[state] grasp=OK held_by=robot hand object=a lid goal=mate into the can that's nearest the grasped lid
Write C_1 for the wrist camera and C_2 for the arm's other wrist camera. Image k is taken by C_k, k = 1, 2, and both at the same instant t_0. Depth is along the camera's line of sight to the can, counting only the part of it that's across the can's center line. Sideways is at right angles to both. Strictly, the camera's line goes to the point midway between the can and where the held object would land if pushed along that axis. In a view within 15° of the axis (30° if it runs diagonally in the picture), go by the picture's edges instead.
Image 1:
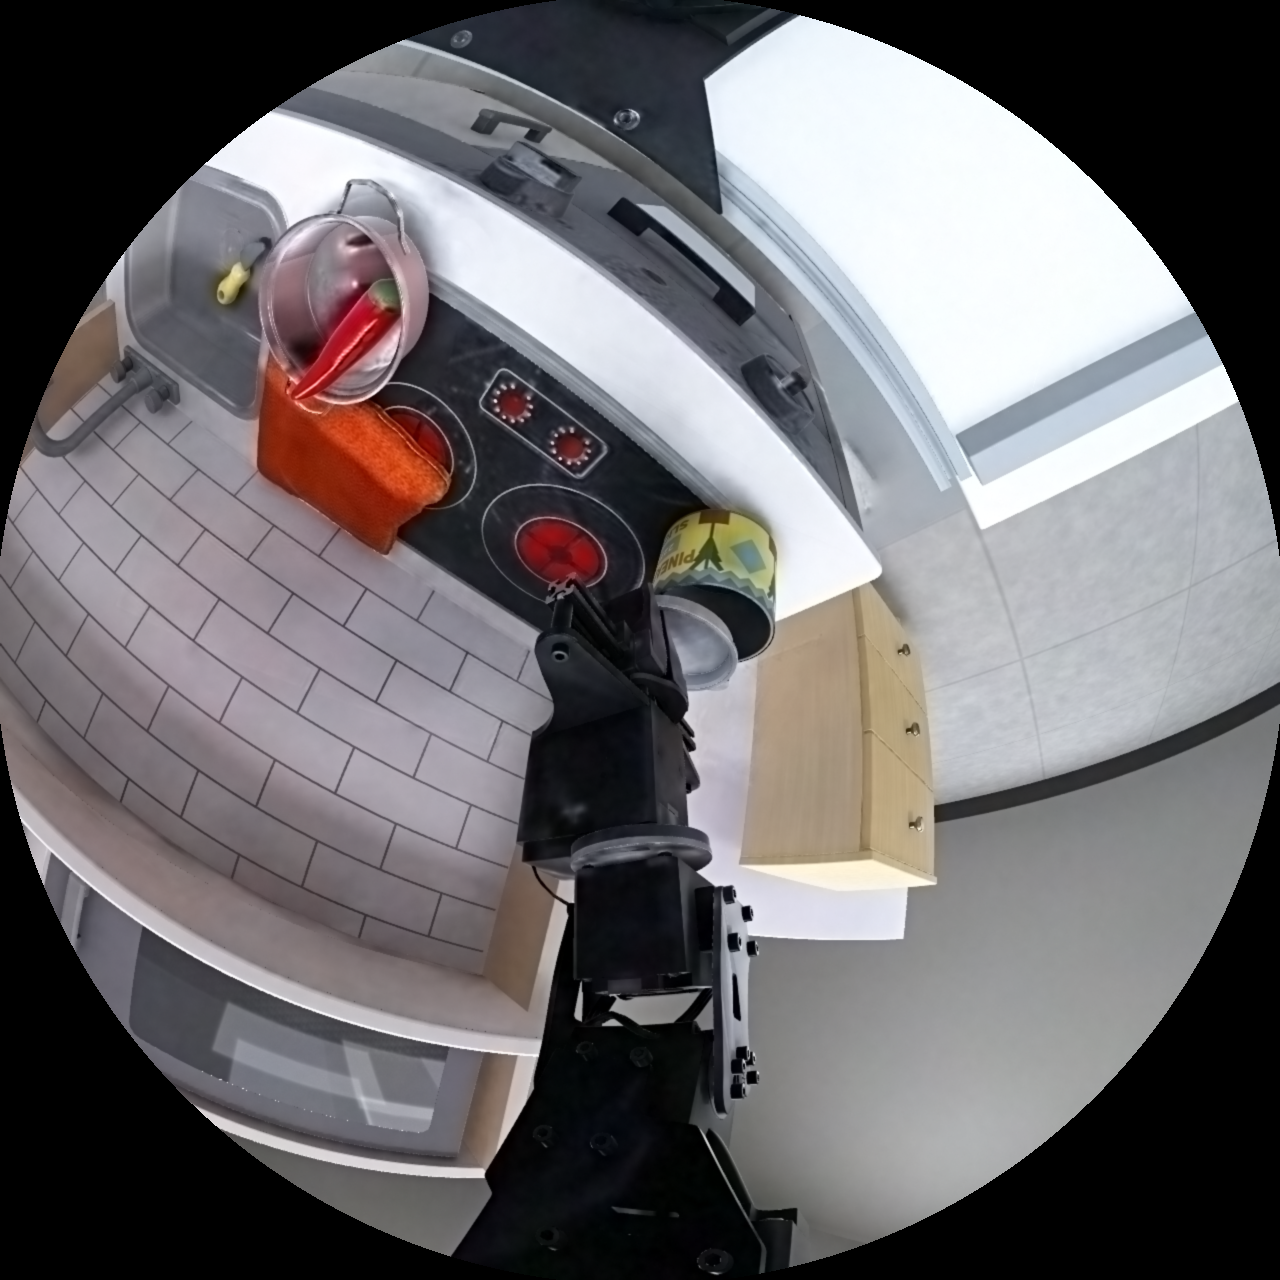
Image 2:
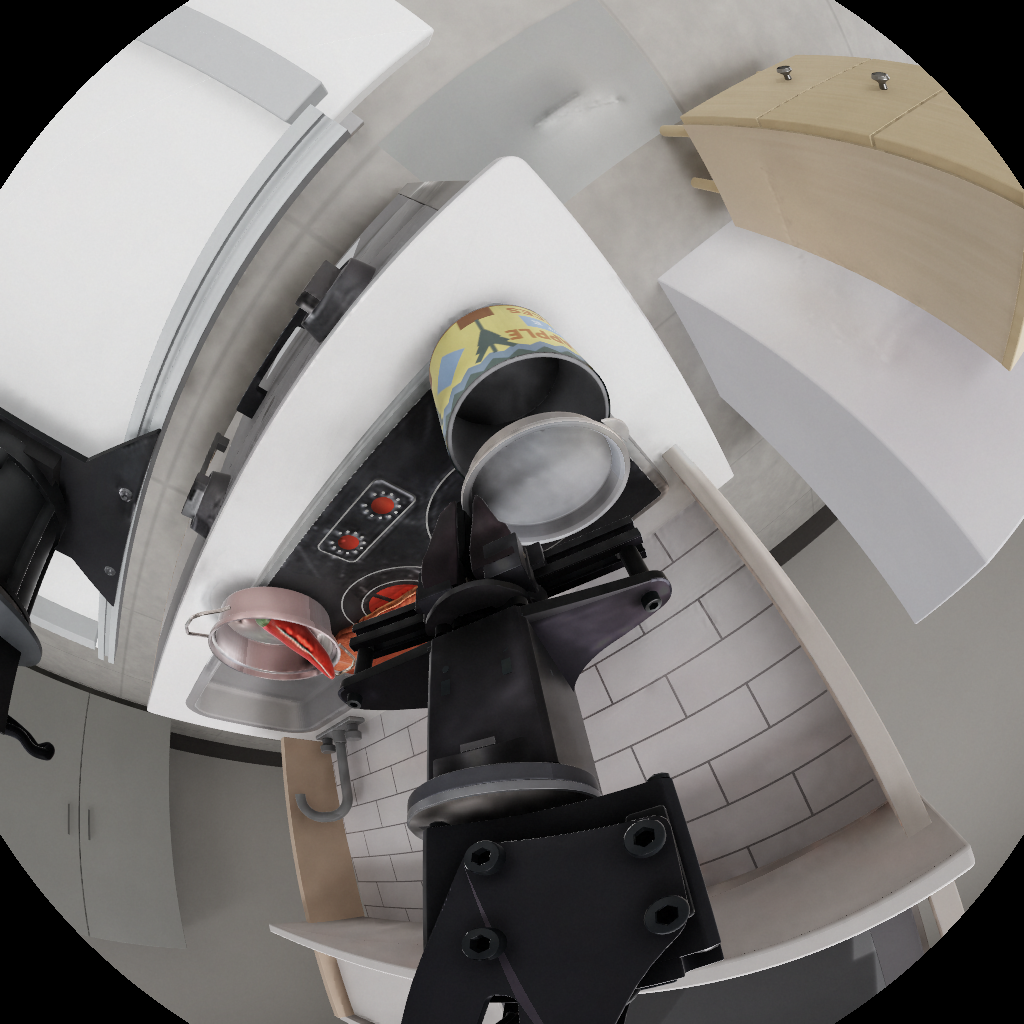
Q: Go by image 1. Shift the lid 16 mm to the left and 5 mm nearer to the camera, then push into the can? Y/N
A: No. That move goes the wrong way. Swing the lid's back end 3° to the right, pivoting on its leading end. Move the lid 16 mm to the right and 5 mm nearer to the camera. Then push it straight in.
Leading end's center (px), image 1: (673, 637)
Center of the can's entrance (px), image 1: (708, 627)
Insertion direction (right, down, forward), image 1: [0.22, -0.80, 0.56]
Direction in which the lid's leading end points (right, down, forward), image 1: [0.27, -0.77, 0.58]
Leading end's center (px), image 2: (542, 473)
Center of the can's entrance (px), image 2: (532, 430)
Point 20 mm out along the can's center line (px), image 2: (550, 465)
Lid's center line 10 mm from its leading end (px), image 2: (549, 492)
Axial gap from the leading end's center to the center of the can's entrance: 6 mm
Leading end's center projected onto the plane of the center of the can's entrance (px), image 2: (537, 463)
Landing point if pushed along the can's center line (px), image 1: (675, 627)
